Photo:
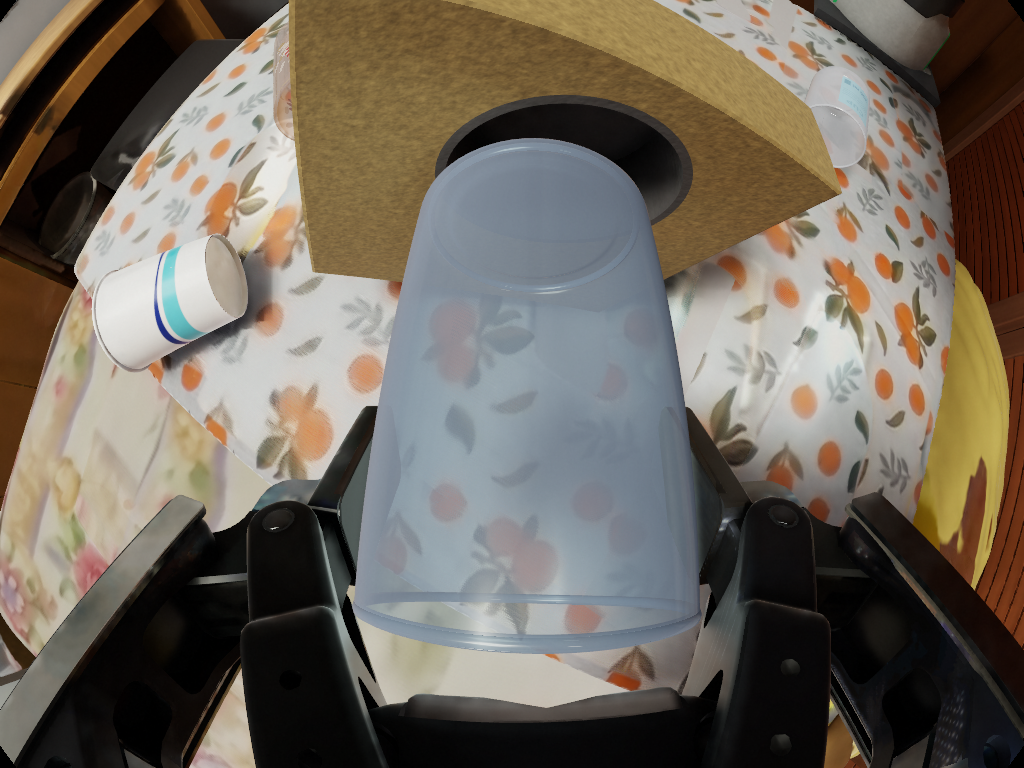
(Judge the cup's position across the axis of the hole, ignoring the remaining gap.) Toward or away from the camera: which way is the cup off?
Away from the camera
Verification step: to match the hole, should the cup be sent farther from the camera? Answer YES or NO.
NO
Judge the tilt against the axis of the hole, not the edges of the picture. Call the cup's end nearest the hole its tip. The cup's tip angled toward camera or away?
away
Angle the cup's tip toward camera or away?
toward
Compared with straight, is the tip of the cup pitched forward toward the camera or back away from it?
The tip is pitched back away from the camera.
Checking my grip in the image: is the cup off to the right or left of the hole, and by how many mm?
Left, 8.6 mm
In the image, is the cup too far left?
Yes
